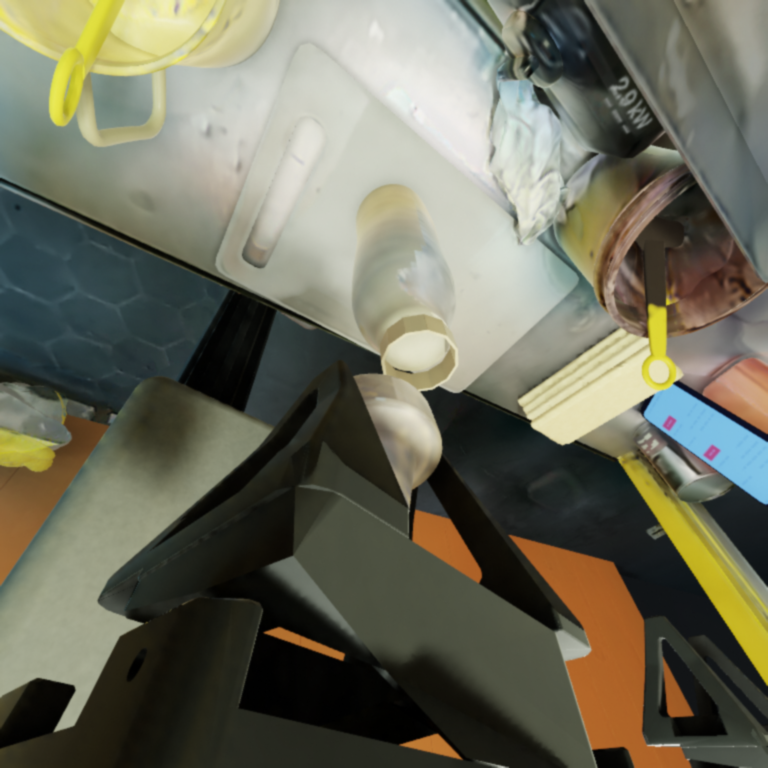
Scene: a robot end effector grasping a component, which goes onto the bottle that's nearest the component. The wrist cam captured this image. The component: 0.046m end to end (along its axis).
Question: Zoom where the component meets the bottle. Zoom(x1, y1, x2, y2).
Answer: zoom(240, 160, 560, 480)
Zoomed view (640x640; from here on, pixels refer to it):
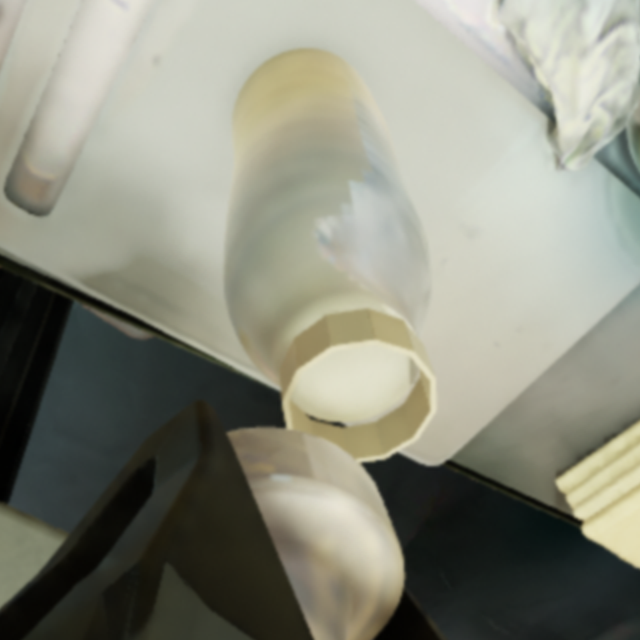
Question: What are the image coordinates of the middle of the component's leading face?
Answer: (265, 526)
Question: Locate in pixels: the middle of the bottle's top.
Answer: (360, 406)
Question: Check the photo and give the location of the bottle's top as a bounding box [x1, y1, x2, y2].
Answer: [284, 341, 435, 463]
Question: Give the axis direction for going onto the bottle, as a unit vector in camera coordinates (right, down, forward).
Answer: [-0.06, -0.66, 0.75]
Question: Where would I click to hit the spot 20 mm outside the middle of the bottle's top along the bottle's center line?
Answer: (371, 460)
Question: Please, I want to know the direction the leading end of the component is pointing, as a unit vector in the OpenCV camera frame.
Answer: [-0.09, -0.52, 0.85]
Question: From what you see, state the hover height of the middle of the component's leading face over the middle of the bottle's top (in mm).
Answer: 51.9 mm
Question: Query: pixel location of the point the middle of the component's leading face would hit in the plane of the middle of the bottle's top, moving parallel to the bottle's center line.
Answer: (257, 362)
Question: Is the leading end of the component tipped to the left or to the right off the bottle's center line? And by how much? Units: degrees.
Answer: left, 3°
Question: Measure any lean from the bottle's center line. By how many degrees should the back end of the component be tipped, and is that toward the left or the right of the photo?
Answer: 3°, toward the left.
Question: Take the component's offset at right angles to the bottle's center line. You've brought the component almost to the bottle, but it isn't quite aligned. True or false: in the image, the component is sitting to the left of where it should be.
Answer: True
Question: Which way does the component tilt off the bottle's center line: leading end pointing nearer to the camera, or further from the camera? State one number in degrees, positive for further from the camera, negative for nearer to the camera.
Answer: +9
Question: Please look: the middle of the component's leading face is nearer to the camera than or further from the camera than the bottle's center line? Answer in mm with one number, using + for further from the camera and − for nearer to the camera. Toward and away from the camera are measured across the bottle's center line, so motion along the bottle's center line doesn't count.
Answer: -17.3
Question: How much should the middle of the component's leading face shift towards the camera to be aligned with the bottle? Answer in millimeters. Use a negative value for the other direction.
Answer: -17.3
